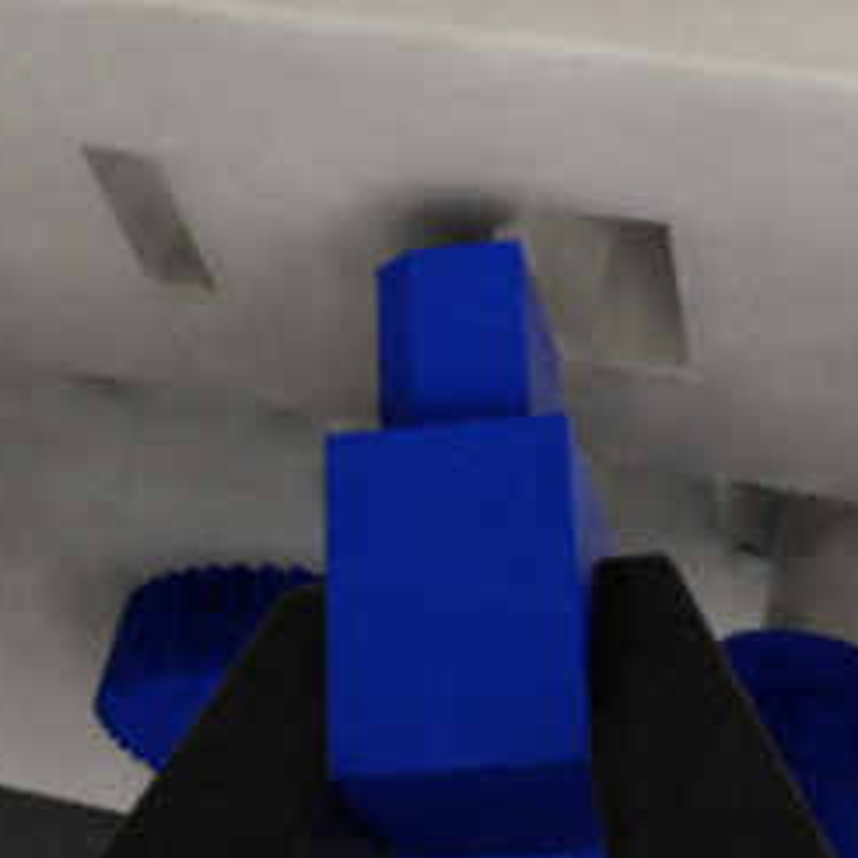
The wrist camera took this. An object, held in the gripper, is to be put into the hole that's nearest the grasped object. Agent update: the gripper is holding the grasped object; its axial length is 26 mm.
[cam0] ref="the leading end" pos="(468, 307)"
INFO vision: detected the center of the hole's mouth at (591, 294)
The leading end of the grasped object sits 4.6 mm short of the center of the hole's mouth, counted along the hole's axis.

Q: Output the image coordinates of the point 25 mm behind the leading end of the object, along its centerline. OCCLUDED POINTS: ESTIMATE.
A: (490, 788)
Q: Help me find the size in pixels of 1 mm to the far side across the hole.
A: 7.7
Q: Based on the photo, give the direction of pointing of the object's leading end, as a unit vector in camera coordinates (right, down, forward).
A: [-0.03, -0.83, 0.56]
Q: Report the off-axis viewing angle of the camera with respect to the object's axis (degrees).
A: 67.3°
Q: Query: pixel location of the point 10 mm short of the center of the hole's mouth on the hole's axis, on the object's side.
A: (556, 457)
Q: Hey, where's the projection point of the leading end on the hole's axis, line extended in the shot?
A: (575, 367)
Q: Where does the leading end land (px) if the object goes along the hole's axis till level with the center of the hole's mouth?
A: (487, 233)
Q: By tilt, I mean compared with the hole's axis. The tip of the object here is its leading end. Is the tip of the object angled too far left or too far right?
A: Too far left
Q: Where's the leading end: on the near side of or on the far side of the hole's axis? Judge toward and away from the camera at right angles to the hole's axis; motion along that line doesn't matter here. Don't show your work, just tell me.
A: Near side
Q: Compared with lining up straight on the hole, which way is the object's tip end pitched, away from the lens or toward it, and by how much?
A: Toward the lens, 1.6°
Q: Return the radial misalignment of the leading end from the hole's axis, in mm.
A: 7.8 mm
